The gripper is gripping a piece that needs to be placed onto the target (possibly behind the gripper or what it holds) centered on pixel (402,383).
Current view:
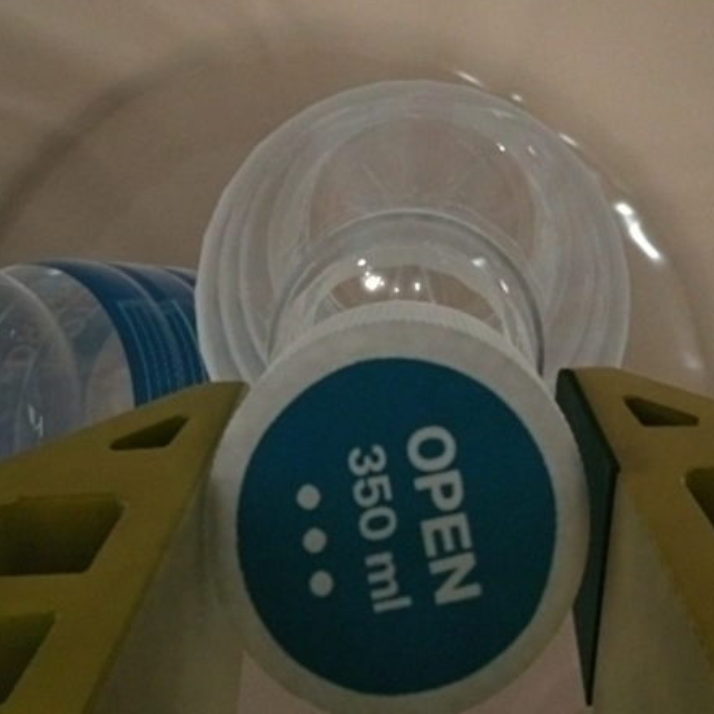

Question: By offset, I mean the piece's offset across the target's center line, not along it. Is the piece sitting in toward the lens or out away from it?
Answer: out
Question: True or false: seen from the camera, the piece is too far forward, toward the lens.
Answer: False
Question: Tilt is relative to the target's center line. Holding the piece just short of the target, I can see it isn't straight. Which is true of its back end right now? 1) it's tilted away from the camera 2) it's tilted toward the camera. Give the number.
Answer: 2
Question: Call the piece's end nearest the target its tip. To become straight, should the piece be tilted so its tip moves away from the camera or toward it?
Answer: It should be tilted so its tip moves toward the camera.
